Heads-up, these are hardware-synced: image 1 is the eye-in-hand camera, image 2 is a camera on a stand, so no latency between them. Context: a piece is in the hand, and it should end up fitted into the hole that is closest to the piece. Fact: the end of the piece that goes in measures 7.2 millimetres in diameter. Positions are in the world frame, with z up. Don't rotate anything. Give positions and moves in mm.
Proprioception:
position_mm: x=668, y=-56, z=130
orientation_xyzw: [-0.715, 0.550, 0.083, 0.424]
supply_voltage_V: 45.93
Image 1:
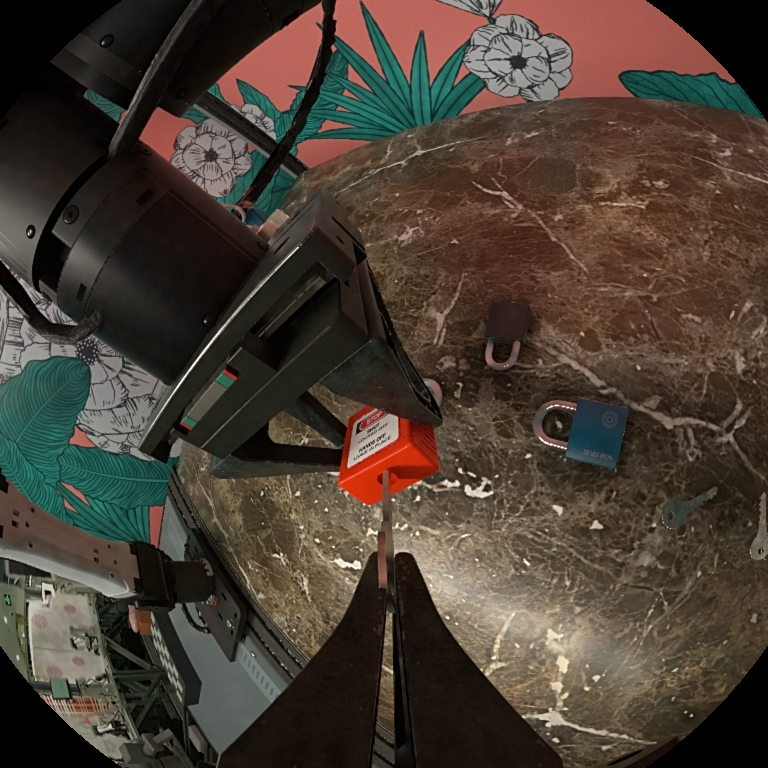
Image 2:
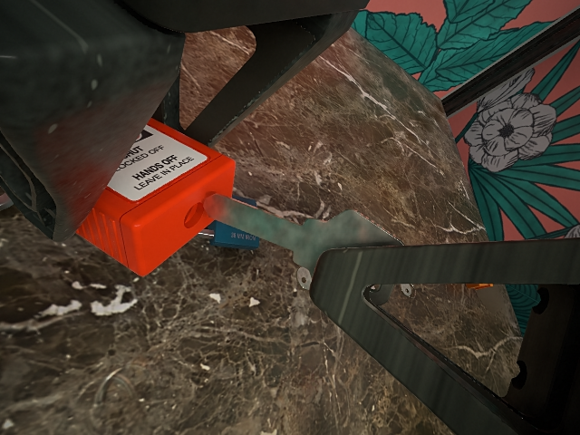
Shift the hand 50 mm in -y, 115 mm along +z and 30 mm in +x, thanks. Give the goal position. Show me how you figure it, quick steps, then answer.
Now at x=668, y=-56, z=130
Move by x=30, y=-50, z=115
x: 668 + 30 = 698
y: -56 - 50 = -106
z: 130 + 115 = 245
Final answer: x=698, y=-106, z=245
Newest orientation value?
[-0.715, 0.550, 0.083, 0.424]
